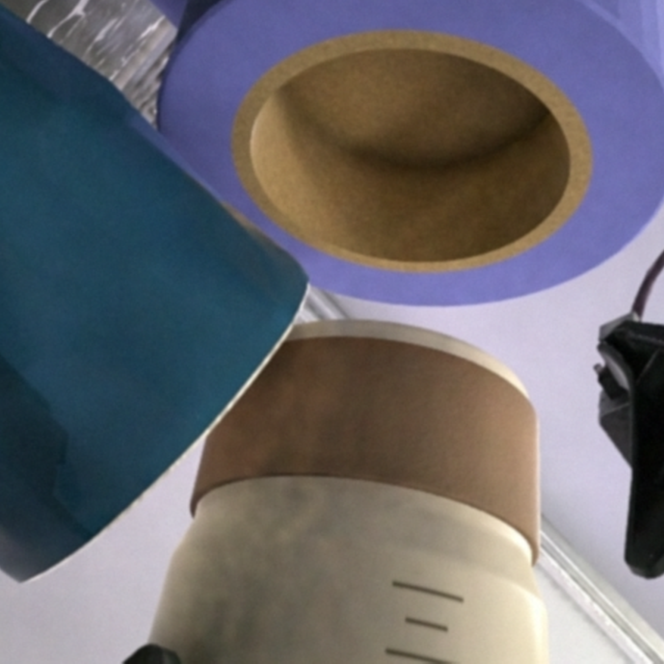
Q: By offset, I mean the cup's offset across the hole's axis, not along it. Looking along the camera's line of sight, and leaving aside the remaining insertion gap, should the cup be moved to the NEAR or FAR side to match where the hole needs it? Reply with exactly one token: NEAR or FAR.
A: NEAR
